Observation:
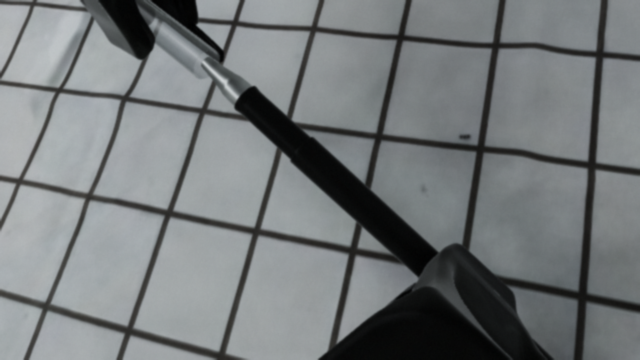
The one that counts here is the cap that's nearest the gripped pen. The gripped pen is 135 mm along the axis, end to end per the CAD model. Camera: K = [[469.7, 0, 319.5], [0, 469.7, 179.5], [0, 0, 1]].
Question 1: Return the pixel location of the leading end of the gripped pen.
(204, 61)
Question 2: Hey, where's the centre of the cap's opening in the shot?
(206, 64)
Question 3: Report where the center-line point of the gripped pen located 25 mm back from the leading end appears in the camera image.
(270, 120)
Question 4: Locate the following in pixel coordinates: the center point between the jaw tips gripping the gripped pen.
(459, 295)
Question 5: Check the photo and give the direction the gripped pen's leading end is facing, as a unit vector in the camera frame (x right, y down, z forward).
[-0.74, -0.67, 0.06]
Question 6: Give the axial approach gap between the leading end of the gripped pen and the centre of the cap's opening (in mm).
4.0
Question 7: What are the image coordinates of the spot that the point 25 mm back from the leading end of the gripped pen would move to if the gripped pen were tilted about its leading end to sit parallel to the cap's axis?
(265, 108)
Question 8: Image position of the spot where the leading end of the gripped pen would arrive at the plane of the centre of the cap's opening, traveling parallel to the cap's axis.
(195, 54)
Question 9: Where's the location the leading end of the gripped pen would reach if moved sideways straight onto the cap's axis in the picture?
(215, 71)
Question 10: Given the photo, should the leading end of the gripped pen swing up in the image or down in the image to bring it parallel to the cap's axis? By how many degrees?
4.1 degrees down
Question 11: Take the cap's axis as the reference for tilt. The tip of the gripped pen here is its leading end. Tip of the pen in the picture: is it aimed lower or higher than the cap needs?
higher
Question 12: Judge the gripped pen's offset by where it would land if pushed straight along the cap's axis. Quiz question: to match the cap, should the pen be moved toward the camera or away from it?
Away from it
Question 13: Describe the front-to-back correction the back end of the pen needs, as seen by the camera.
Leaning toward the camera
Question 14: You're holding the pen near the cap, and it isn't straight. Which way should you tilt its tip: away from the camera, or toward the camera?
away
